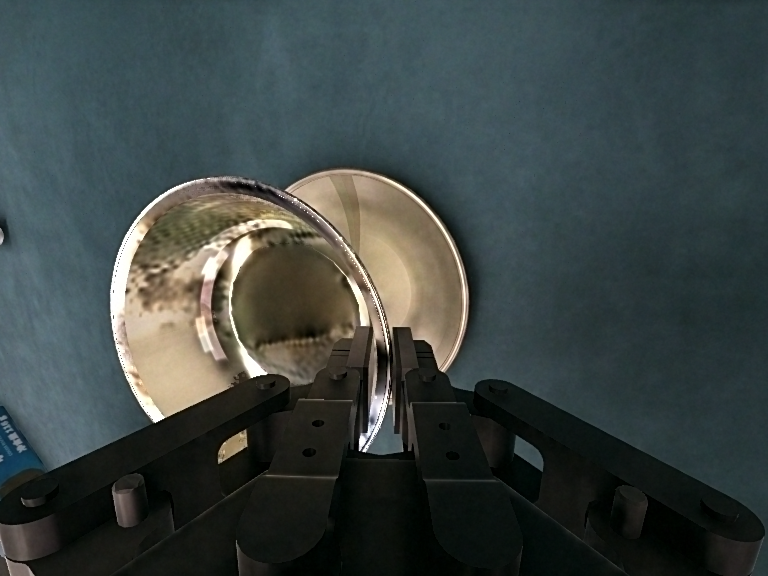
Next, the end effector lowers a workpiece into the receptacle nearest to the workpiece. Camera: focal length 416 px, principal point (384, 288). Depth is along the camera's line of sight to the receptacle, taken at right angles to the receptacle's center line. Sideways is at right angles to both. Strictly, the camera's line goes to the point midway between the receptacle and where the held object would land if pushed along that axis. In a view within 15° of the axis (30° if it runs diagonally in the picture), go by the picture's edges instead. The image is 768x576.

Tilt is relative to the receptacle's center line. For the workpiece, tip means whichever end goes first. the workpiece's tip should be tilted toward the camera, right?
yes
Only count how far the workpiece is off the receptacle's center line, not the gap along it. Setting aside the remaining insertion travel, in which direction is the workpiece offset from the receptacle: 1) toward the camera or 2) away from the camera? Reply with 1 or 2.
2
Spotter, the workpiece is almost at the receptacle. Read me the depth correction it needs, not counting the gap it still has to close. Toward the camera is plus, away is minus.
+9 mm
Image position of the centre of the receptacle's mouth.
(346, 294)
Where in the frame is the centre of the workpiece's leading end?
(293, 315)
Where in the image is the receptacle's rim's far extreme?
(268, 334)
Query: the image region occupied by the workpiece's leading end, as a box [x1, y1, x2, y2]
[225, 234, 369, 391]
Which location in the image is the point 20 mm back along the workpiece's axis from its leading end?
(269, 328)
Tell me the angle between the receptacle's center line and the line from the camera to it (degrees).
32
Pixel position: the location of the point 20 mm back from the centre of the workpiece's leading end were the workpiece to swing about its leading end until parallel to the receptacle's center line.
(267, 329)
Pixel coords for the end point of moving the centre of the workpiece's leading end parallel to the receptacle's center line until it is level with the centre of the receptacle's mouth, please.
(331, 296)
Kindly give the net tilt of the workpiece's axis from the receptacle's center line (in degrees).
5
